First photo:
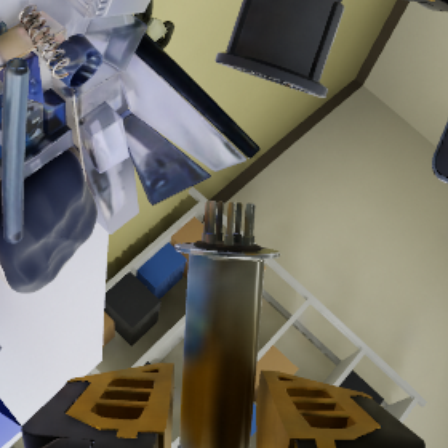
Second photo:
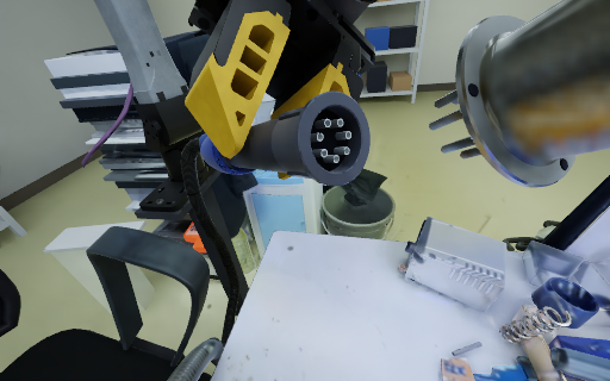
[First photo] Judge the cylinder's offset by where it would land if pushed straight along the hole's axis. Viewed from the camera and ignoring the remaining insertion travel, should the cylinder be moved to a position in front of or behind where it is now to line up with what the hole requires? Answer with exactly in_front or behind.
in_front
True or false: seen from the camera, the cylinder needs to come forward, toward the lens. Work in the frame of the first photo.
True
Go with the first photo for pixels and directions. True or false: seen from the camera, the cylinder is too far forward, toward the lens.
False
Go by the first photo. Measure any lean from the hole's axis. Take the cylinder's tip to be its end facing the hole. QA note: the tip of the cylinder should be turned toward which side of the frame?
Right
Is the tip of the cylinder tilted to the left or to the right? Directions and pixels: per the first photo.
The tip is tilted to the left.
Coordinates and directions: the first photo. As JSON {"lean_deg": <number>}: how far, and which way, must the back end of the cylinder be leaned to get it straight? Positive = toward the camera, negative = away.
{"lean_deg": -12}
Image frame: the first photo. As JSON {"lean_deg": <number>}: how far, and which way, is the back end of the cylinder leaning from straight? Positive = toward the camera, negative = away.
{"lean_deg": 12}
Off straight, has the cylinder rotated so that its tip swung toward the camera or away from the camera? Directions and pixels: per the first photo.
Away from the camera
